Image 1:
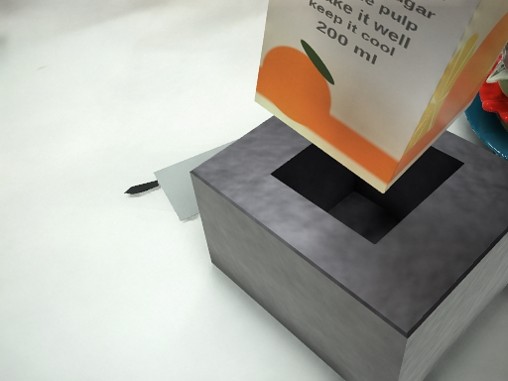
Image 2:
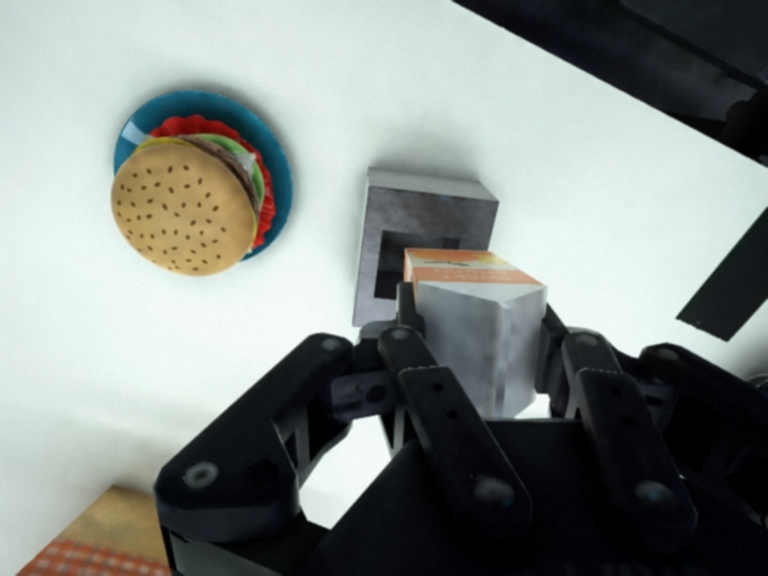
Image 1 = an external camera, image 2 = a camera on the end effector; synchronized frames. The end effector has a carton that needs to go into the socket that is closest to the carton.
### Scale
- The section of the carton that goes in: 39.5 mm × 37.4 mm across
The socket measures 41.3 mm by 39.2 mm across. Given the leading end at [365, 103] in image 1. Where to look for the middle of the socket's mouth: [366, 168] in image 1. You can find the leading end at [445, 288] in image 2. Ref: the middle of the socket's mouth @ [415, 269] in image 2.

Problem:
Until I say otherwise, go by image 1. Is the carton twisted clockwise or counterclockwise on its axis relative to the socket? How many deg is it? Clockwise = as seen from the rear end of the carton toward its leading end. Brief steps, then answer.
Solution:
Across its leading end, its midline runs from [305, 63] to [430, 146]
Matched to the socket, that would run from [310, 60] to [426, 150]
So it's rolled about 5° counterclockwise
Final answer: Counterclockwise, 5°
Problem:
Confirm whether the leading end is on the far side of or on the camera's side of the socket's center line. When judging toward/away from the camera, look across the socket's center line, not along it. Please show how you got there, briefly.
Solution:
Image 1: leading end at [365, 103], socket at [366, 168]
Image 2: leading end at [445, 288], socket at [415, 269]
Let g be the gap along the axis, d the offset away from image 1's camera, and s the offset to the right in image 1
s ≈ -1.6 mm
In image 1 it looks 15.6 mm out along the axis: 0.72 g + 0.7 d = 15.6
In image 2 it looks 11.2 mm across the axis (right is positive): -0.97 d - 0.25 s = 11.2
Solving: g = 32.5 mm, d = -11.1 mm
Final answer: Camera's side
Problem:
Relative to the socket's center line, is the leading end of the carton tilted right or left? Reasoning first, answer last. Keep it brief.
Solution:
Leading end at [365, 103]
20 mm back along its center line: [391, 34]
If it were straight, that would be at [370, 27]
The difference has a component of 21.4 px right
At about 4.84 px/mm, that's 21.4 / 4.84 = 4.4 mm
Its rear end leans asin(4.4 / 20) = 13° that way, so its leading end points left
Final answer: Left
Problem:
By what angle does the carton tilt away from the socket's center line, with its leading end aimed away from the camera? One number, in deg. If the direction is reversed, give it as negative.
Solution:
5
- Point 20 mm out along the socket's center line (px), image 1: [370, 115]
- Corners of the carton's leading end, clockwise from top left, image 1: [253, 100], [350, 31], [470, 105], [383, 194]
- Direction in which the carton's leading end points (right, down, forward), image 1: [-0.11, 0.59, 0.80]
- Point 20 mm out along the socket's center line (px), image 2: [419, 285]
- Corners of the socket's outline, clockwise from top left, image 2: [382, 229], [461, 238], [446, 305], [373, 297]
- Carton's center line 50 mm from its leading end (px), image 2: [463, 317]
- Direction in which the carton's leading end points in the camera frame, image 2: [0.00, -0.21, 0.98]
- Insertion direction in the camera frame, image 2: [-0.04, -0.43, 0.90]
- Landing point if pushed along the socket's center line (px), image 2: [435, 261]
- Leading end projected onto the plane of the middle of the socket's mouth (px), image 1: [358, 195]
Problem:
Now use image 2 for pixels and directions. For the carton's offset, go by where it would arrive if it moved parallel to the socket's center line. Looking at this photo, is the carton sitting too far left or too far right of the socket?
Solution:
It's sitting too far right.
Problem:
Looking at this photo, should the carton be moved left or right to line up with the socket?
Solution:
It should be moved left.
